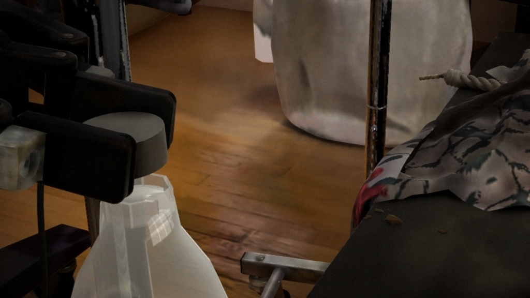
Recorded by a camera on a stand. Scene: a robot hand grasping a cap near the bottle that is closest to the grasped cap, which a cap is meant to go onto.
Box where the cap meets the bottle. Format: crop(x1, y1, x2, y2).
crop(50, 100, 220, 270)
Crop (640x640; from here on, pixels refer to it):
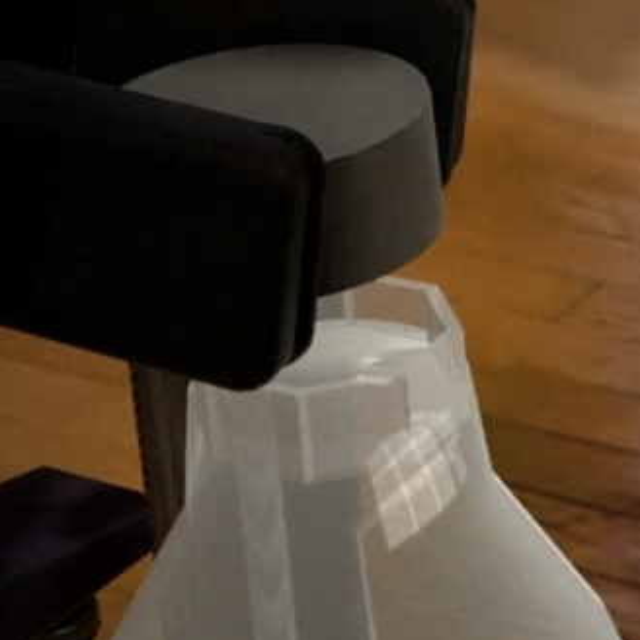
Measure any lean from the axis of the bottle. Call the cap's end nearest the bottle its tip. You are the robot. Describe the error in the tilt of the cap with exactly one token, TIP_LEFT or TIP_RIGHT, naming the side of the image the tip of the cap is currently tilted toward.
TIP_RIGHT
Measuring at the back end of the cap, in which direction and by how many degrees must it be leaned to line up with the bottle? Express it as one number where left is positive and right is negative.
-1.9°
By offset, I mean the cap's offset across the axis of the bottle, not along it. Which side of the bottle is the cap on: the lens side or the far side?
the far side
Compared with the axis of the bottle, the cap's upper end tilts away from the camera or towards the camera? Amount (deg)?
away, 0.9°
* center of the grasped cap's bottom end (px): (276, 232)
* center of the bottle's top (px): (324, 329)
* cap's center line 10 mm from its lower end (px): (261, 128)
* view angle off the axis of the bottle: 63.3°
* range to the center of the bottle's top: 29.3 cm
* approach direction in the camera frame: [0.02, 0.91, 0.42]
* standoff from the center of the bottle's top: 8.8 mm
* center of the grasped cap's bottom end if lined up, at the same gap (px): (315, 240)
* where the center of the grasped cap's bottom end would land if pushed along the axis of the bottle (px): (285, 321)
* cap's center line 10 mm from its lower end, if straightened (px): (265, 128)
